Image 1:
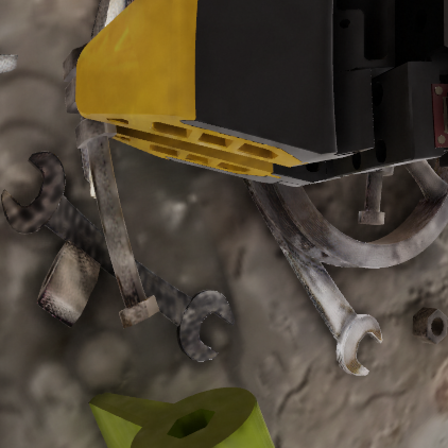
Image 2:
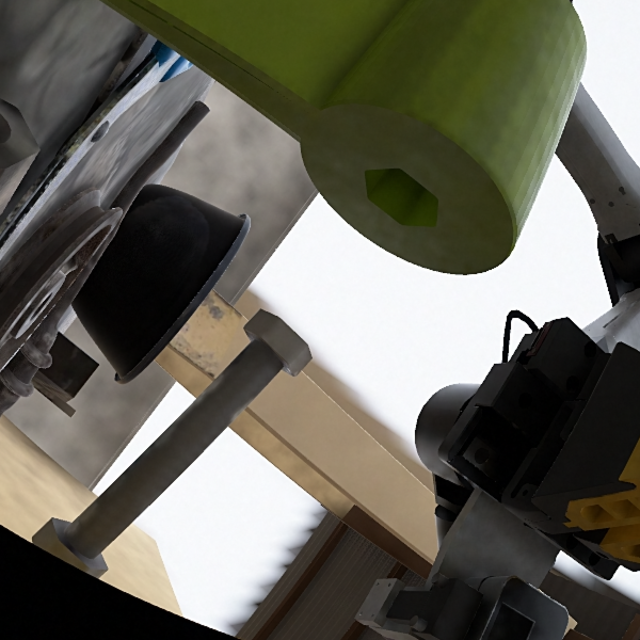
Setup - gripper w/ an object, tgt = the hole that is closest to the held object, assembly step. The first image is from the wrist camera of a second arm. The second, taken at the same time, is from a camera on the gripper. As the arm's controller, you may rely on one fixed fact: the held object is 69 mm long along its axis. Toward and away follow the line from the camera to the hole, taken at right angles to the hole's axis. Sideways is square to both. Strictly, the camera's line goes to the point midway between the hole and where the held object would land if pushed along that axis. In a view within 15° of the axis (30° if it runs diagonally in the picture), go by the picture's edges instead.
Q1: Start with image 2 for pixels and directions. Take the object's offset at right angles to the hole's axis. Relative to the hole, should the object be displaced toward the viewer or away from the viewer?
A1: Toward the viewer
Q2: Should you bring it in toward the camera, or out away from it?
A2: In toward the camera
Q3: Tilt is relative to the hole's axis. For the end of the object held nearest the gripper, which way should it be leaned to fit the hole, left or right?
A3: right
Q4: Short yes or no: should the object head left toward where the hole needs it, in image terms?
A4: No
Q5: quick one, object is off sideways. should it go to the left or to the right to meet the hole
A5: to the right
